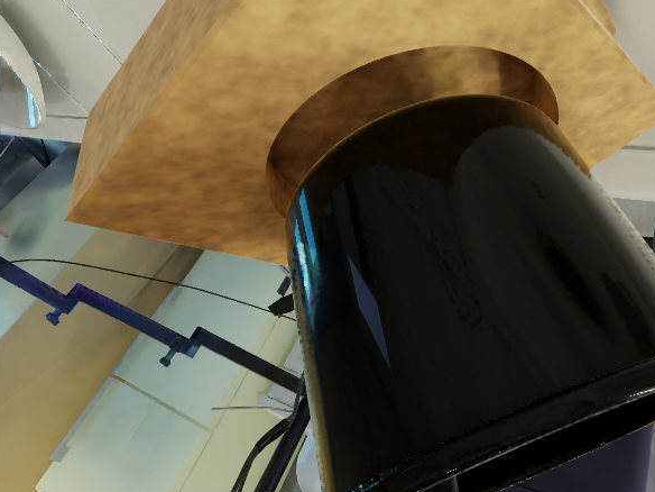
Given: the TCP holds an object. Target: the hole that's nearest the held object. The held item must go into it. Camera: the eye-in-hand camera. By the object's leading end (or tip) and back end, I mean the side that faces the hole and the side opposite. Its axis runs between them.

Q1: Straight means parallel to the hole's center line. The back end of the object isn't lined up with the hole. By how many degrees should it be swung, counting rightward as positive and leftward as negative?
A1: -4°

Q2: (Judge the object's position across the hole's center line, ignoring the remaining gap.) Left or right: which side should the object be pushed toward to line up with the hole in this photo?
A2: right

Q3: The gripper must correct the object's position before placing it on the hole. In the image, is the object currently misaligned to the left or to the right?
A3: To the left

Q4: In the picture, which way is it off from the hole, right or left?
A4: left
